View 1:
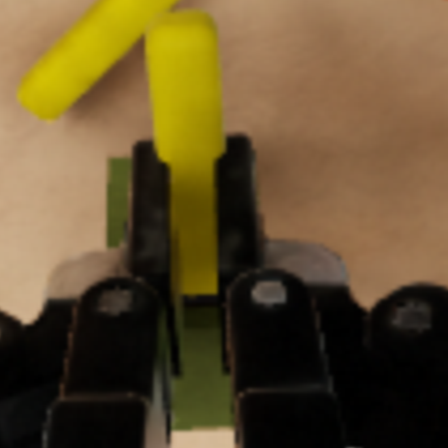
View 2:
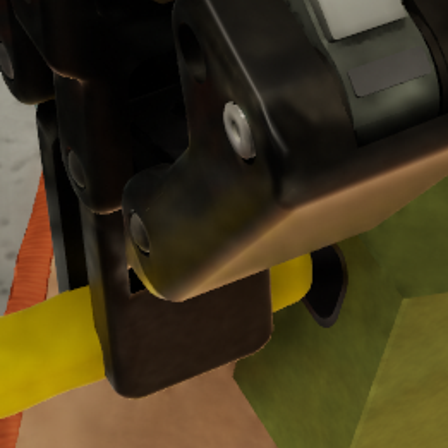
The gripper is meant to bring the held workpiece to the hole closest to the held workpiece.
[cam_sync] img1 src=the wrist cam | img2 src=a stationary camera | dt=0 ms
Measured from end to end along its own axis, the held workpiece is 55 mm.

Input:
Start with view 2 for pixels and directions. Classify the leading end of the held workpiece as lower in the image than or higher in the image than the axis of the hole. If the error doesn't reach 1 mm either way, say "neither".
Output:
Higher
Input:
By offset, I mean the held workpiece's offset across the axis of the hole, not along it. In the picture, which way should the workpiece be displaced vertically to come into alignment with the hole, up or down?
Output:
Down
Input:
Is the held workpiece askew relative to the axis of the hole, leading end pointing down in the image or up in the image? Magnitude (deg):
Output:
Up, 13°
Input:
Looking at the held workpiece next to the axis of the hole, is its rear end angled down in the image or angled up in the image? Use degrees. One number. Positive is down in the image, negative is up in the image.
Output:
13
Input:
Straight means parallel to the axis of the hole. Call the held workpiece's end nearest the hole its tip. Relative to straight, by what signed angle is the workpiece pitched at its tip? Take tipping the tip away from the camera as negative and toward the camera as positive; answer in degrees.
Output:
+11°
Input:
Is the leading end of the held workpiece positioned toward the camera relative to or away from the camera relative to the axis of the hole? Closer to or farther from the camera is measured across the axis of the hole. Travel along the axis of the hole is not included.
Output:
Toward
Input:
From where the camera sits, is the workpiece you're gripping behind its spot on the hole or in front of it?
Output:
In front
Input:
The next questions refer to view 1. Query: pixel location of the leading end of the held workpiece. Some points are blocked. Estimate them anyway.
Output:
(202, 285)
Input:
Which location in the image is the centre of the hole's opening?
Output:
(202, 277)
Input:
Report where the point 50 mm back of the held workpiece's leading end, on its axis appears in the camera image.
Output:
(182, 47)
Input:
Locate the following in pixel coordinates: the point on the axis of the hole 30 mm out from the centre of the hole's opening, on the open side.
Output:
(195, 182)
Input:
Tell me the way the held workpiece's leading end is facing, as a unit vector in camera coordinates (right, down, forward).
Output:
[0.10, 0.77, 0.64]
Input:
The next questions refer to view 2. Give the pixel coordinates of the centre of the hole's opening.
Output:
(318, 271)
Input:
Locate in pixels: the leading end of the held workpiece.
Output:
(301, 251)
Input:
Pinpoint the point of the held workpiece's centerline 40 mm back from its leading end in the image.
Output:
(23, 358)
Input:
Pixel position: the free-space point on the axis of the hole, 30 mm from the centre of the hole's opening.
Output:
(118, 299)
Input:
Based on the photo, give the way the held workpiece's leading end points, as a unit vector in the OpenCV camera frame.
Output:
[0.85, -0.33, 0.41]
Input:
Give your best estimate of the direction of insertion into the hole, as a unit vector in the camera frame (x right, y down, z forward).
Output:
[0.81, -0.10, 0.58]
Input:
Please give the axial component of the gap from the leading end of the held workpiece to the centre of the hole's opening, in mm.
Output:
4 mm
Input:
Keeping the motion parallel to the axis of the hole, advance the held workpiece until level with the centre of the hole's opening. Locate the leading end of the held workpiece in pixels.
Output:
(325, 248)
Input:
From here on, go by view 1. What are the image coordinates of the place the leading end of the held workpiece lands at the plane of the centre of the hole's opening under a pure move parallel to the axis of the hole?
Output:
(203, 295)
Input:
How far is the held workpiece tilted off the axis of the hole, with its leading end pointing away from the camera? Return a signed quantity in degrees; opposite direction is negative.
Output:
-17
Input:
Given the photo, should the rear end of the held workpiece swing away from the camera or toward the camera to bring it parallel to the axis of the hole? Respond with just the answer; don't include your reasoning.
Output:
Toward
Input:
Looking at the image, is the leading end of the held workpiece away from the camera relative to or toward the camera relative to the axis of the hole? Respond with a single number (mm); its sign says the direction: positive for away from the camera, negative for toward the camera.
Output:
-4
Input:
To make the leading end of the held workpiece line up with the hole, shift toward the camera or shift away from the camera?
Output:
Away
